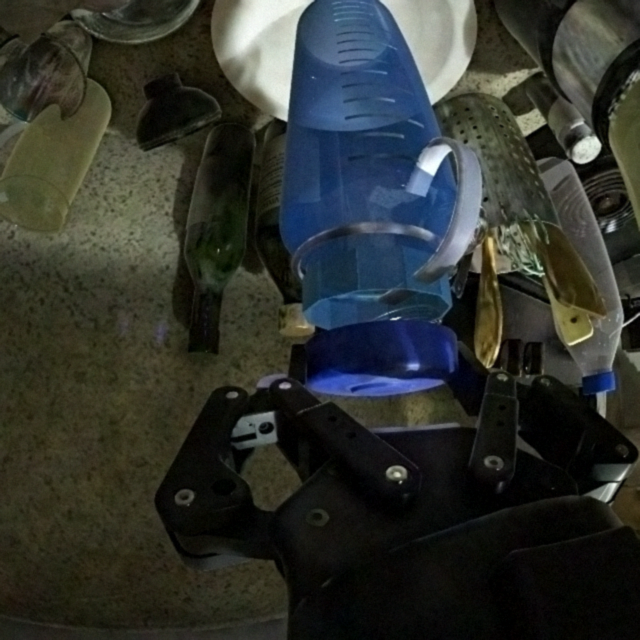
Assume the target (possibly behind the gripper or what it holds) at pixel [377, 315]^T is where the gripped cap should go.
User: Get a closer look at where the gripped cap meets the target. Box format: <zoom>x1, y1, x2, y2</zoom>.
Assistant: <zoom>200, 200, 510, 510</zoom>
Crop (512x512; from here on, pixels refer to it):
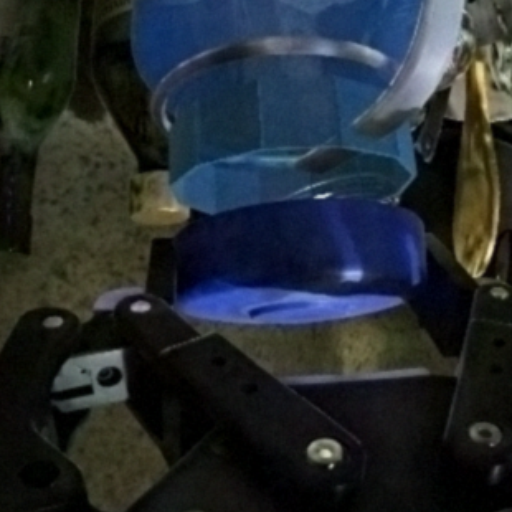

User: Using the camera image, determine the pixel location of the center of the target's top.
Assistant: [292, 190]

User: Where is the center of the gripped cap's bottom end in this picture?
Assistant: [299, 238]

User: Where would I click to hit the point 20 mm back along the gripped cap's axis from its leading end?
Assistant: [302, 306]

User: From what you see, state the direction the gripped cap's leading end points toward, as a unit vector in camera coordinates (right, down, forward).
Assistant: [0.00, -0.94, 0.35]

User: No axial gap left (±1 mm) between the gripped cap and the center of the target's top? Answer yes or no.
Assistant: No

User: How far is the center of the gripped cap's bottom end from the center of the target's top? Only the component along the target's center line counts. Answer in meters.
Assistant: 0.010 m

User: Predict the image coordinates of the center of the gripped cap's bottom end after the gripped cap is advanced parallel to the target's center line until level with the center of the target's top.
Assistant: [296, 204]

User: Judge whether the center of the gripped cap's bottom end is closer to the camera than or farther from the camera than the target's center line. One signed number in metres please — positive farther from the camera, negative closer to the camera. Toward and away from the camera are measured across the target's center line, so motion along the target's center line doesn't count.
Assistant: 0.015

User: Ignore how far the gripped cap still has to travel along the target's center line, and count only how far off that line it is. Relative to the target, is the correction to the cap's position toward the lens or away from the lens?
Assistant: Toward the lens

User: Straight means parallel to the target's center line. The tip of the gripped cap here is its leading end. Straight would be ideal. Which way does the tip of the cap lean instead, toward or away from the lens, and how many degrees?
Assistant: Away from the lens, 5°

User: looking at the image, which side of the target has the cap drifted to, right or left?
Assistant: right
